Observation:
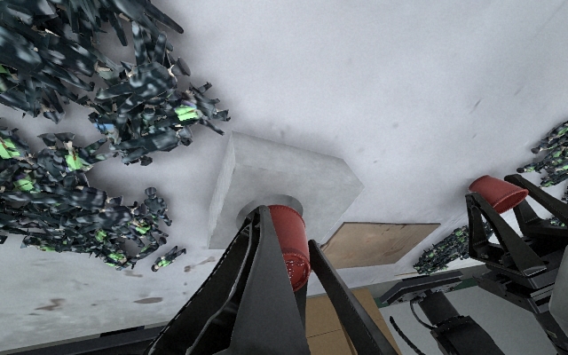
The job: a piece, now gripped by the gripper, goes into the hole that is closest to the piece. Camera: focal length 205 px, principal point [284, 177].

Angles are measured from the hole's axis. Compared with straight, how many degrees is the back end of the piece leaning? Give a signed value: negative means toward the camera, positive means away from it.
-20°
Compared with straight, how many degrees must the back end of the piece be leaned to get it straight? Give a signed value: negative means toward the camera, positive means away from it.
+20°
